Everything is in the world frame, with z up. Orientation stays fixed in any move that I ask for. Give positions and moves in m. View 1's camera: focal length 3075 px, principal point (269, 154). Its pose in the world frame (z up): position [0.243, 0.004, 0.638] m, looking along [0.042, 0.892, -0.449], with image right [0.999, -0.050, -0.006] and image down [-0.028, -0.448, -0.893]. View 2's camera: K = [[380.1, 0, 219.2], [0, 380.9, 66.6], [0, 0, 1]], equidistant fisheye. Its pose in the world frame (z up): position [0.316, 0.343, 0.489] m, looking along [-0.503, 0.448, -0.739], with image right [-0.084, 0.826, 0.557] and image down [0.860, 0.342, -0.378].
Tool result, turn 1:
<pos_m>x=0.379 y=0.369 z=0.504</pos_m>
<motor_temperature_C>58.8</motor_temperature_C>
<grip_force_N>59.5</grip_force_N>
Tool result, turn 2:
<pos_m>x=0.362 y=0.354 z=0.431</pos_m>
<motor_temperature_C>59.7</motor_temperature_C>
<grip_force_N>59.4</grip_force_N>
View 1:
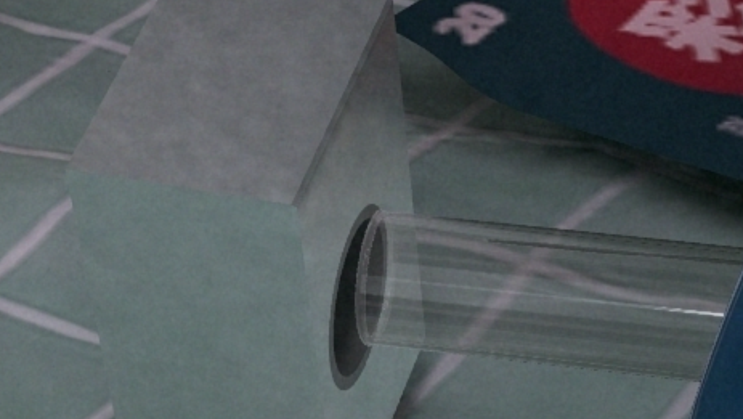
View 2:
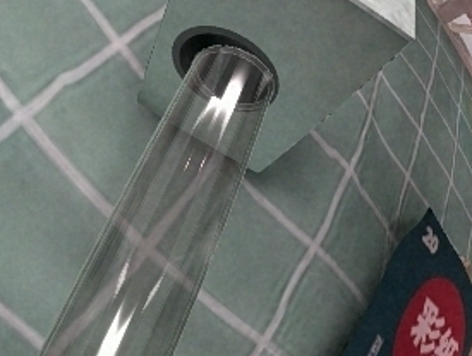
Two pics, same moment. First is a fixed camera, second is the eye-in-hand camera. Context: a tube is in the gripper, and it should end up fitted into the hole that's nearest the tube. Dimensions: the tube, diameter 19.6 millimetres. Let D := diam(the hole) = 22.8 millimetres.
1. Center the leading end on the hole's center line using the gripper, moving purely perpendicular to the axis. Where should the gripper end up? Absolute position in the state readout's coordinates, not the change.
x=0.361 y=0.352 z=0.428
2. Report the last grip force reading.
59.4 N
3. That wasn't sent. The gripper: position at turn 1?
x=0.379 y=0.369 z=0.504
